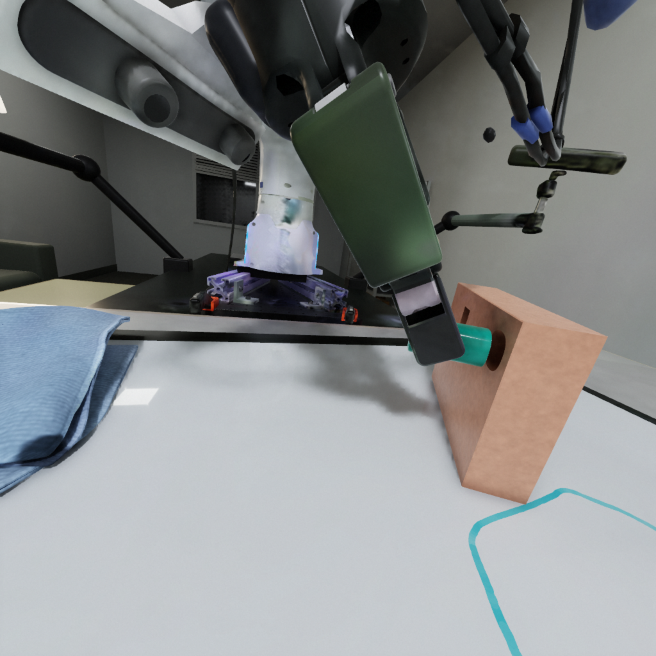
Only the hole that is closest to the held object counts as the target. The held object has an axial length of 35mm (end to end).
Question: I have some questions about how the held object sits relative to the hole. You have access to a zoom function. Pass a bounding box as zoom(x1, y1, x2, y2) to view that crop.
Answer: zoom(410, 280, 510, 380)
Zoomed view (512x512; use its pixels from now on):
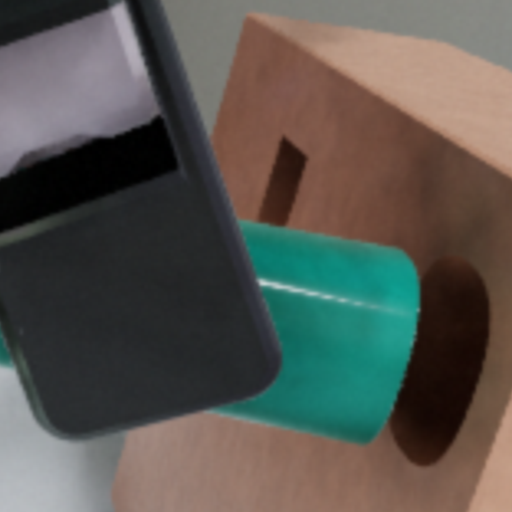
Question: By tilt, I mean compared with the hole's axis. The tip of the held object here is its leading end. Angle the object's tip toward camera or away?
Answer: away
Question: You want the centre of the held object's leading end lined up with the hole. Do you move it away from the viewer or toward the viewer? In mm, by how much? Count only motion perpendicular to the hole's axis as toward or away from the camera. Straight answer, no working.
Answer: 2 mm toward
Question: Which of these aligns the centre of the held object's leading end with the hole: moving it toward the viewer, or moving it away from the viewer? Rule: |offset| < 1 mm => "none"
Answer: Toward
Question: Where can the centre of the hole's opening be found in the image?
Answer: (434, 359)
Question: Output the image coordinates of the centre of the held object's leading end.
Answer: (381, 346)
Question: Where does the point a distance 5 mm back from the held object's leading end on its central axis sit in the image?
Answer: (324, 335)
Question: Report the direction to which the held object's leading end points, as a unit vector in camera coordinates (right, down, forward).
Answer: [0.95, 0.20, -0.26]
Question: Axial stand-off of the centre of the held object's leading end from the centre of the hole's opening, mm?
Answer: 4 mm
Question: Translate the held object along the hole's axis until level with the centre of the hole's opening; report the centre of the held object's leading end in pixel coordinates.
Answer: (426, 355)
